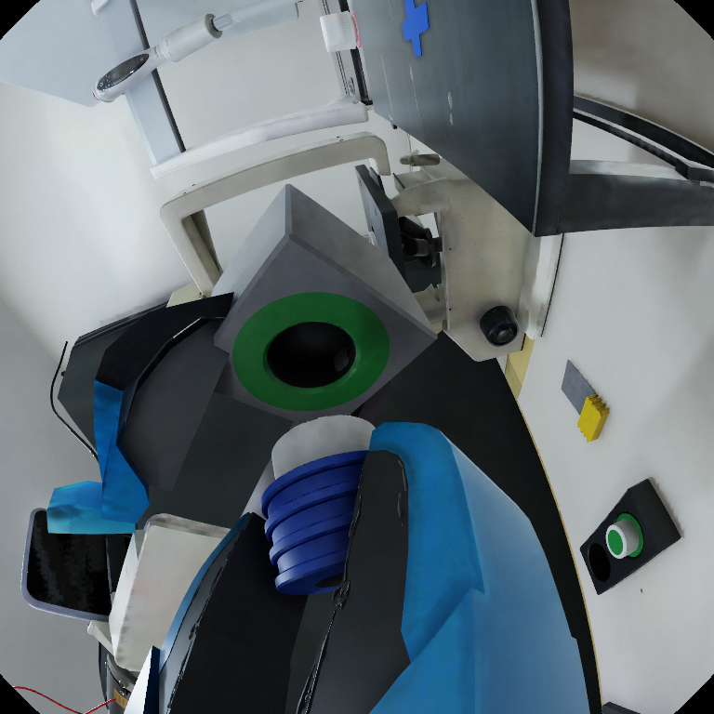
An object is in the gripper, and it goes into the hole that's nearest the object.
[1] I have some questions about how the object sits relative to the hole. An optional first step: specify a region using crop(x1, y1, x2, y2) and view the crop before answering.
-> crop(110, 260, 480, 630)
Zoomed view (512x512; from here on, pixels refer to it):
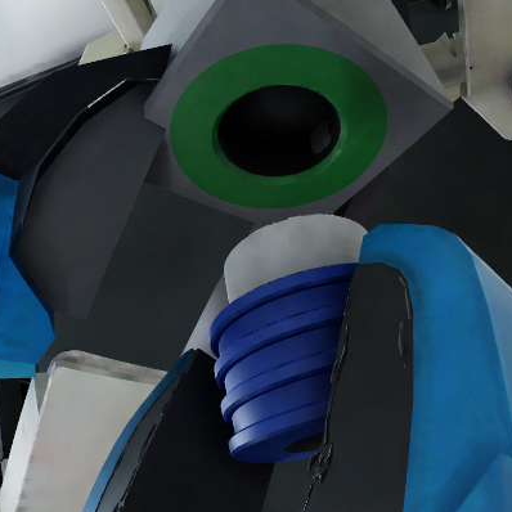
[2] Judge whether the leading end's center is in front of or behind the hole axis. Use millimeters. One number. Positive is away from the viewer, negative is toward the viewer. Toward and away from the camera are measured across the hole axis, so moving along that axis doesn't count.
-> +2.0
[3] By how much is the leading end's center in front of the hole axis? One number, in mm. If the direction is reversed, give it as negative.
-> -2.0
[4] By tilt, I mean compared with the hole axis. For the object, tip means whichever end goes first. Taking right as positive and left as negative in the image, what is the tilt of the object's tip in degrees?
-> -5°
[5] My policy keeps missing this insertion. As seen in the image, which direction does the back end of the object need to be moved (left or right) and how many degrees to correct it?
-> Left, 5 degrees
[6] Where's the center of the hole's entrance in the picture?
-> (279, 139)
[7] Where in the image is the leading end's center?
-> (297, 258)
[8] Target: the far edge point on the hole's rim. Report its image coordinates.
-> (286, 182)
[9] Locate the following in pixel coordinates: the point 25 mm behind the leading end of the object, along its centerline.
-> (329, 365)
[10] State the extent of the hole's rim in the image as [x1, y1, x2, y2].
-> [213, 86, 344, 183]
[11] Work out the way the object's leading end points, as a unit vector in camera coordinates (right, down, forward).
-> [-0.28, -0.66, 0.70]
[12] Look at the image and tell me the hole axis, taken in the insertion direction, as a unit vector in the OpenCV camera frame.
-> [-0.20, -0.66, 0.72]
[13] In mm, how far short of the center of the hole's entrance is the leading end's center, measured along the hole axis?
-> 35.8 mm
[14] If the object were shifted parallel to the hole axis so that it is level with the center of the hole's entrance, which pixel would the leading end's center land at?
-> (279, 144)
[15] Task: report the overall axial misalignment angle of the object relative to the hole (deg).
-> 5°
